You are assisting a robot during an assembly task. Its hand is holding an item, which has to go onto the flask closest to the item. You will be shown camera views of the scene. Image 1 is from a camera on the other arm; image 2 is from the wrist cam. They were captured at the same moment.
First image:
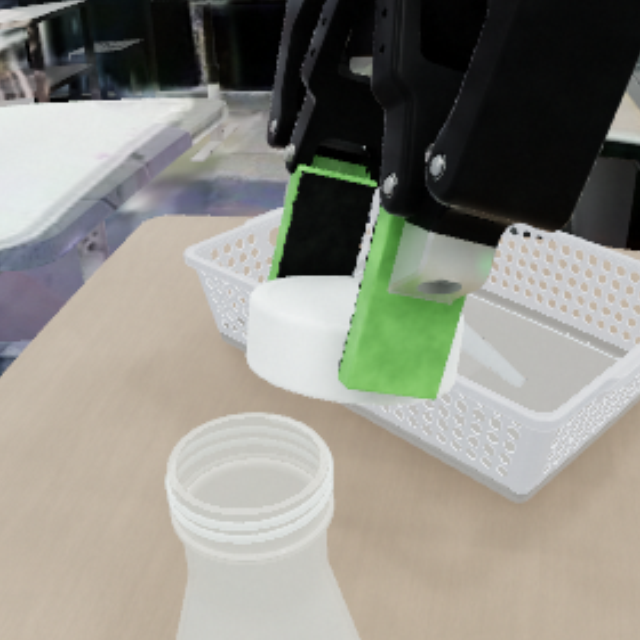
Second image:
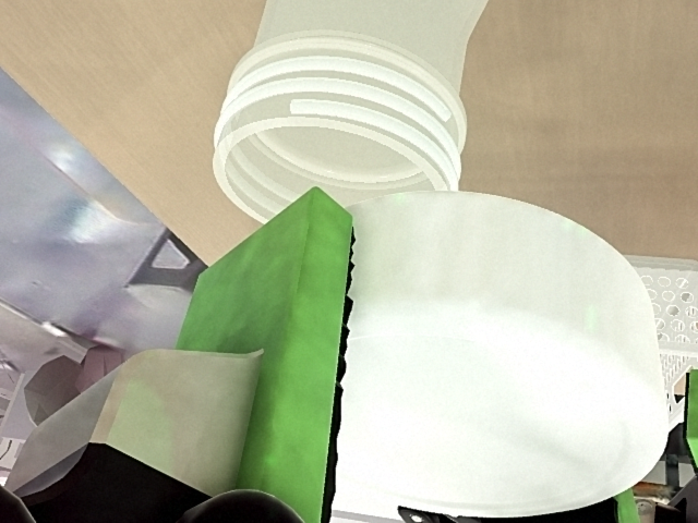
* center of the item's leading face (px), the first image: (350, 367)
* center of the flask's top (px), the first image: (248, 459)
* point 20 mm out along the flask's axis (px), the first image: (242, 400)
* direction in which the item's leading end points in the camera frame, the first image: [-0.06, 0.88, 0.47]
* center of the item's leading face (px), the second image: (451, 323)
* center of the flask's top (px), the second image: (330, 191)
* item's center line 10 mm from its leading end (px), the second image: (445, 381)
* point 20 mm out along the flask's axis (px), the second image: (309, 287)
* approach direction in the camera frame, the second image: [0.17, -0.89, 0.42]
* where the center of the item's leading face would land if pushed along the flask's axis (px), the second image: (470, 163)
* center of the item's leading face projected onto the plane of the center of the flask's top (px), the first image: (350, 452)
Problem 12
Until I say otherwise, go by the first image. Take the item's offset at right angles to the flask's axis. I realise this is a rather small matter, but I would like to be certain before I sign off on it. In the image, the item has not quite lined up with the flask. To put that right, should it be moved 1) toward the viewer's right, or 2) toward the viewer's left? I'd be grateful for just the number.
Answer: 2
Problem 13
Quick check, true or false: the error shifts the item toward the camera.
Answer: False
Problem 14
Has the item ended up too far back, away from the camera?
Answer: Yes
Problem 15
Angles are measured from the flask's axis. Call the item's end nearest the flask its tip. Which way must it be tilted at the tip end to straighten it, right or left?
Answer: right
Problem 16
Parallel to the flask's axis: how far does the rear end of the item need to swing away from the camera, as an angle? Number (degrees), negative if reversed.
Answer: -13
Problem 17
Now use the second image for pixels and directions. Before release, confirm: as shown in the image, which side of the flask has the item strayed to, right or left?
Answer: Right
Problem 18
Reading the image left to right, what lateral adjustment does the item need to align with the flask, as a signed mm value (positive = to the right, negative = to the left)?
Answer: -23.5 mm
